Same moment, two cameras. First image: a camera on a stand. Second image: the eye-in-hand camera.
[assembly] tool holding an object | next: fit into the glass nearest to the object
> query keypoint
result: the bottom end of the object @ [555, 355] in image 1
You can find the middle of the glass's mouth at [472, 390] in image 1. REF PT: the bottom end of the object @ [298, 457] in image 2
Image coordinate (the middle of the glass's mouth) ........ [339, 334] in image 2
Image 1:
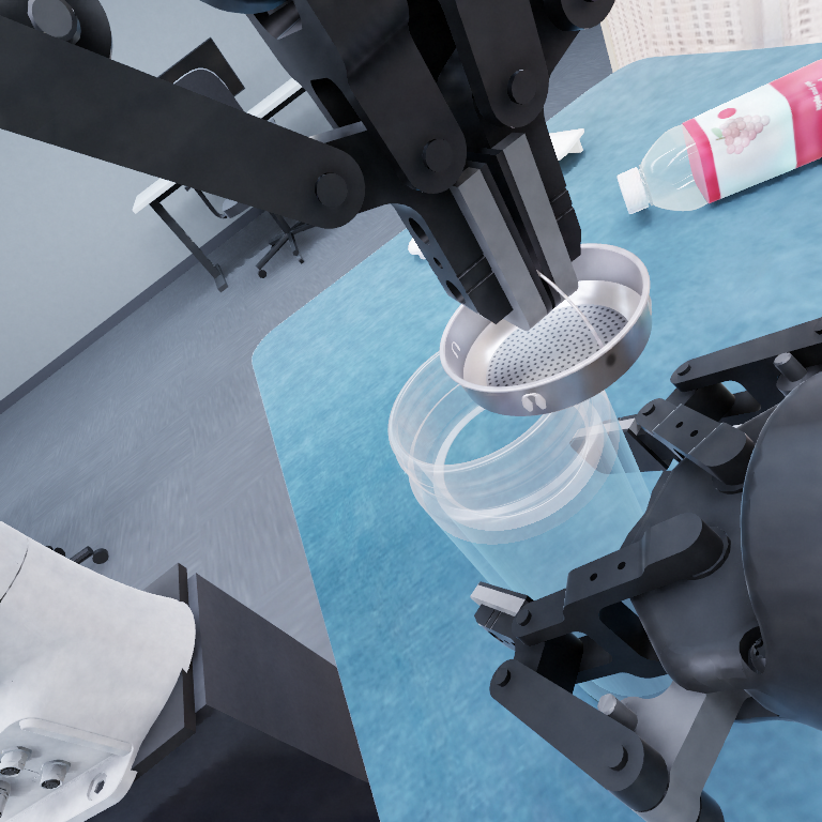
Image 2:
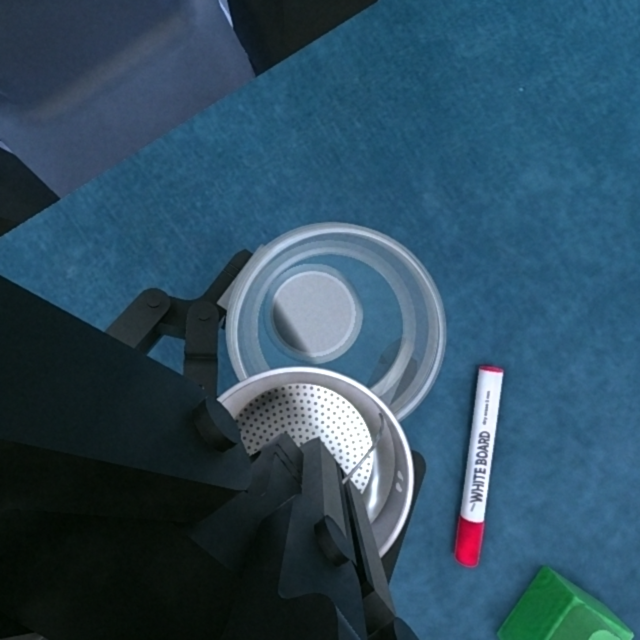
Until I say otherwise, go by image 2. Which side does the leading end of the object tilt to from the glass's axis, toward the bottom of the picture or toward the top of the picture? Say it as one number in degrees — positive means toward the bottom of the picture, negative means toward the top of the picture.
-1
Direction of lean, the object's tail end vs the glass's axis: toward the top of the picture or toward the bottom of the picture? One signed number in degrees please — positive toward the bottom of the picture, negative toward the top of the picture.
1
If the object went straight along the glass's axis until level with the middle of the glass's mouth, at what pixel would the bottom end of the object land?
[297, 440]
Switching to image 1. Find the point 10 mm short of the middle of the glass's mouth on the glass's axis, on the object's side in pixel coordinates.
[458, 367]
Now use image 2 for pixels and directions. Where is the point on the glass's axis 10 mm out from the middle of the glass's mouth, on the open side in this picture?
[343, 337]
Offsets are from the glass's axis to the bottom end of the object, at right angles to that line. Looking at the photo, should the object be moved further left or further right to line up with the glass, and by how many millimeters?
Further right, 12 mm
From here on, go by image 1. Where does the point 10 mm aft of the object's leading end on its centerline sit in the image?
[541, 325]
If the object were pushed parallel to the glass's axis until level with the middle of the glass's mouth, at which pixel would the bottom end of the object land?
[572, 389]
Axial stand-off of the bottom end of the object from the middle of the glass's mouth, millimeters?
13 mm
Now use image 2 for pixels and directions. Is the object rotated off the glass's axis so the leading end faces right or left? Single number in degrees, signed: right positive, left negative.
0
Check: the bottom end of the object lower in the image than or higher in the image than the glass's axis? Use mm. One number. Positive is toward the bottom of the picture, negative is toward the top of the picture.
30
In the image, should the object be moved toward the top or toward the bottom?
Top
